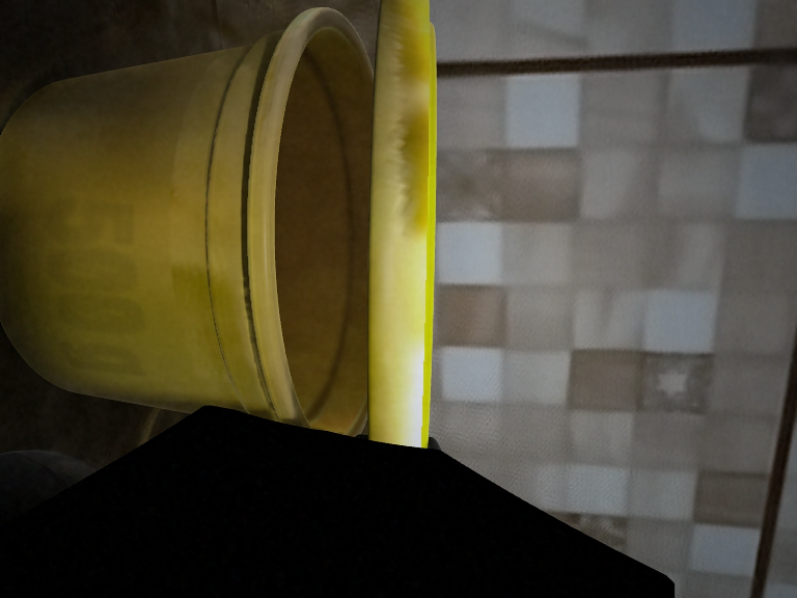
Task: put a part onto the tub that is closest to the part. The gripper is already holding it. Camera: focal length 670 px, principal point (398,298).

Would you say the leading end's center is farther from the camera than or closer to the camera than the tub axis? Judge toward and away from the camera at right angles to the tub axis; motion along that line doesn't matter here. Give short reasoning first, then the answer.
Leading end at (383,257), tub at (351,240)
Gap along the axis ≈ 13.0 mm
Pushed straight on, it lands at (330,256)
Its miss has a component of 20.7 px closer to the camera
Scale that way ≈ 1.12 px/mm
Offset = 20.7 / 1.12 = 18.5 mm
So: closer
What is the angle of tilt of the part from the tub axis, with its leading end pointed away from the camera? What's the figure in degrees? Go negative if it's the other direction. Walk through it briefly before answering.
If it were straight, the part would be seen about 77° from end-on
It's seen about 88° from end-on
Its back end leans 88 - 77 = 11° farther from the camera, so its leading end points closer to the camera
So: -11
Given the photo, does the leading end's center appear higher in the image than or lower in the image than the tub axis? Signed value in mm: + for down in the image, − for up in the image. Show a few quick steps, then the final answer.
Leading end at (383,257), tub at (351,240)
Gap along the axis ≈ 13.0 mm
Pushed straight on, it lands at (330,256)
Its miss has a component of 16.8 px down in the image
Scale that way ≈ 3.98 px/mm
Offset = 16.8 / 3.98 = 4.2 mm
So: 4.2
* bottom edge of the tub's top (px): (351,451)
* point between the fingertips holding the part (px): (395,457)
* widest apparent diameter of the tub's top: 453 px
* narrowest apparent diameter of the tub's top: 127 px
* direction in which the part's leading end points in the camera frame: [-1.00, -0.02, 0.02]
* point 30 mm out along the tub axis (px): (464,240)
